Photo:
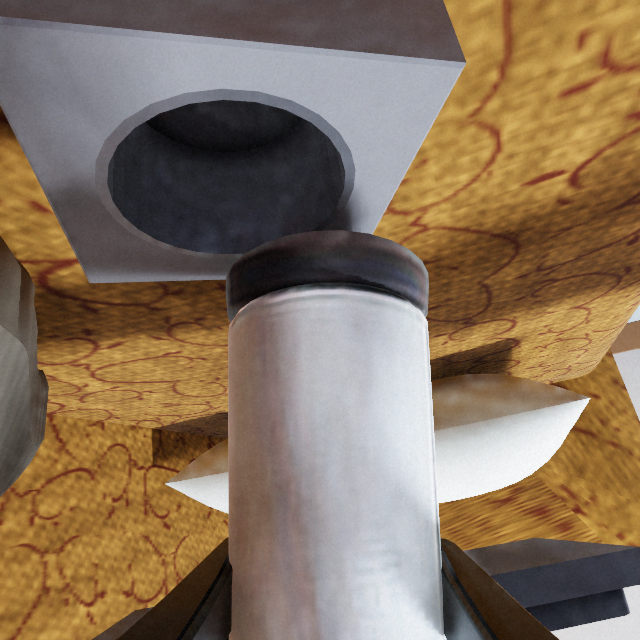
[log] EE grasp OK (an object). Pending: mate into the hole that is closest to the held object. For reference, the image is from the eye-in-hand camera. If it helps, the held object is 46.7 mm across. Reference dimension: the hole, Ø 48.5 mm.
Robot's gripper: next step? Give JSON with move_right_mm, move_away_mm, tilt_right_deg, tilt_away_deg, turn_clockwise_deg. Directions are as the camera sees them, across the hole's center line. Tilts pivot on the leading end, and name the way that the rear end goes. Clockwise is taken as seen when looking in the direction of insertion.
{"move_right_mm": -18.0, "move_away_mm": -16.8, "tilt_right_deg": 7, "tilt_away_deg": 5, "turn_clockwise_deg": 0}
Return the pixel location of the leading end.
(327, 292)
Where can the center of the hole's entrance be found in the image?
(232, 194)
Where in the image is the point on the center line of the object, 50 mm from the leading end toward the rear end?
(335, 524)
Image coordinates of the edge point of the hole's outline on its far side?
(248, 253)
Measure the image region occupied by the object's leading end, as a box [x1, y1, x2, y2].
[225, 229, 428, 334]
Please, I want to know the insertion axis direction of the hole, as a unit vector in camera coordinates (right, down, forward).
[-0.14, -0.92, 0.38]
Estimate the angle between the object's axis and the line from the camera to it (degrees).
59.4°
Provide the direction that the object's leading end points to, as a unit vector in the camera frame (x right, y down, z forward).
[-0.02, -0.89, 0.46]
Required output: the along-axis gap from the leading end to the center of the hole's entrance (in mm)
17.8 mm
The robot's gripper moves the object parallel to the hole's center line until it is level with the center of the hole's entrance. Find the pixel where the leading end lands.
(316, 228)
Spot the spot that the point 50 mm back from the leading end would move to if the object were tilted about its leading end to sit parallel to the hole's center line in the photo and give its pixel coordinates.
(365, 521)
